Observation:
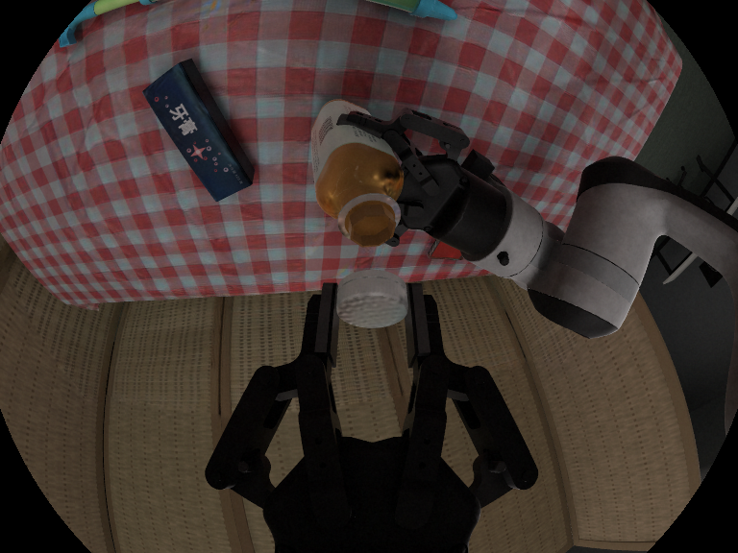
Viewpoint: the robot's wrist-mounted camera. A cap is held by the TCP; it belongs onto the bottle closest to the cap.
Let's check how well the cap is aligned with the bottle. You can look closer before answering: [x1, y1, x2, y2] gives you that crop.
[280, 190, 450, 360]
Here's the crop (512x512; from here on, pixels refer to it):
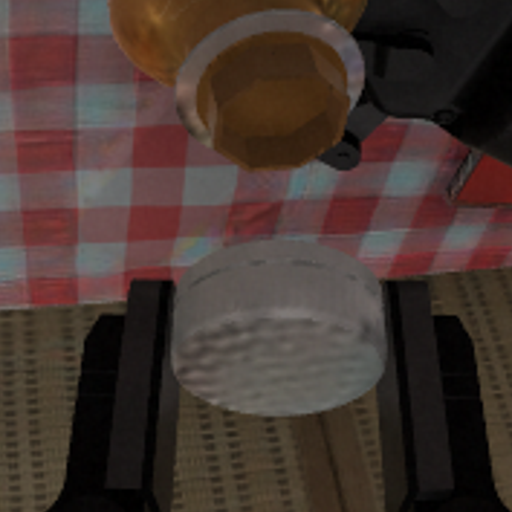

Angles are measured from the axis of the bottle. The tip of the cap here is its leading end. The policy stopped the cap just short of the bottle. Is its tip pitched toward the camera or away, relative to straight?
Its tip is pitched away from the camera.

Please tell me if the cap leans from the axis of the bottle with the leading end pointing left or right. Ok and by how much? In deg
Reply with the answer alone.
11° right

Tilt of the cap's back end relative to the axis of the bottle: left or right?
left

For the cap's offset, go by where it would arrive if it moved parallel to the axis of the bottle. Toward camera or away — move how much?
5.0 mm away from the camera.

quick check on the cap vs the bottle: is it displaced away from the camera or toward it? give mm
toward the camera, 5.0 mm
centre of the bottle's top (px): (281, 125)
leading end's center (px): (278, 303)
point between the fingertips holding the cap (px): (278, 338)
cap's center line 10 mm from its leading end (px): (278, 354)
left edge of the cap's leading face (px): (177, 312)
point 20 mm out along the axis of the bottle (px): (302, 197)
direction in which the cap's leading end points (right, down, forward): [0.00, -0.80, 0.59]
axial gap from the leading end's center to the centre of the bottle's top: 44.7 mm
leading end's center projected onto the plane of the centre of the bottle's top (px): (235, 120)
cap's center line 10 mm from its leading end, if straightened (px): (290, 353)
